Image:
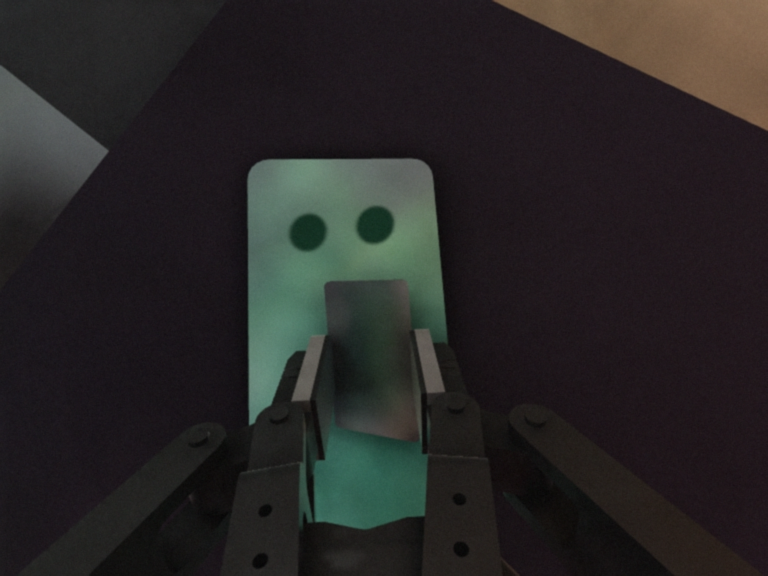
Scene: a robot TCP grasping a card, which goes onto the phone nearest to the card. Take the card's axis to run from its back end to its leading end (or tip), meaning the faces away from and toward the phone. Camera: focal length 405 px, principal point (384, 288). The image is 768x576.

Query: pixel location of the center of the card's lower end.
(372, 359)

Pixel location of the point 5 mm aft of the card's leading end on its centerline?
(372, 362)

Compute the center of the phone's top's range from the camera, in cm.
16.7 cm

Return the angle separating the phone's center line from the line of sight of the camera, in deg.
4°

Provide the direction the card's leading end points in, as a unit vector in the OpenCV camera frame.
[0.01, -0.05, 1.00]

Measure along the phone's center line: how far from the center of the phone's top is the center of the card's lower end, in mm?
Hard to tell from nearly end-on: about 1 to 18 mm. A look from the side would help.

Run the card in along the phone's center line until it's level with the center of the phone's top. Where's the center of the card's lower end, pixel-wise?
(373, 359)

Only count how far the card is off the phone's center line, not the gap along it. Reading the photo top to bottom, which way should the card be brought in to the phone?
Toward the top

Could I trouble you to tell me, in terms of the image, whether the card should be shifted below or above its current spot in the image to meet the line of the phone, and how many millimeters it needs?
Above, 1.4 mm

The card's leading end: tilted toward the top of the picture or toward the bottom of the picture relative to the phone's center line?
up

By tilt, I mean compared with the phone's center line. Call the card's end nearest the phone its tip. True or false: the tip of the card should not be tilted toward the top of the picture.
True
